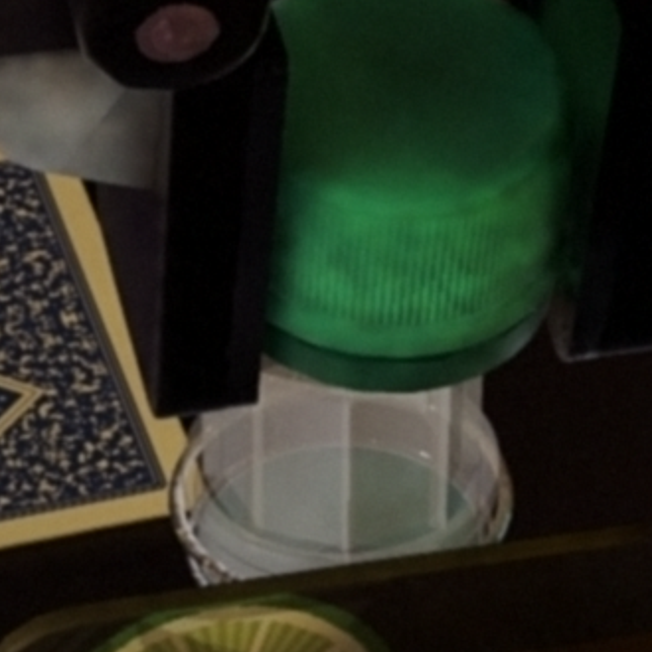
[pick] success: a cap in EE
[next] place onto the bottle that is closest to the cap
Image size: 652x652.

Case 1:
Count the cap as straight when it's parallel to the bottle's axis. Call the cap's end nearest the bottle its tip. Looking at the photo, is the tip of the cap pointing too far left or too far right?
It's pointing too far left.

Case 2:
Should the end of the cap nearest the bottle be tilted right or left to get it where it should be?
right

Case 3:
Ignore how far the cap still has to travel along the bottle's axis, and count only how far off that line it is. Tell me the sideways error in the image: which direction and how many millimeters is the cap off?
Right, 3 mm

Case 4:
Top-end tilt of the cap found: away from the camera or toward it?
The top end is tilted 8° toward the camera.

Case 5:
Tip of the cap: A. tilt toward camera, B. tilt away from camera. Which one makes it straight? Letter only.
A

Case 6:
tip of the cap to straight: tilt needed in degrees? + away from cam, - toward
-8°

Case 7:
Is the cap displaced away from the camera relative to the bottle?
No

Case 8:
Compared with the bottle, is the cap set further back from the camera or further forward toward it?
Further forward

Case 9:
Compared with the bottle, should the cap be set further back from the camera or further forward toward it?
Further back
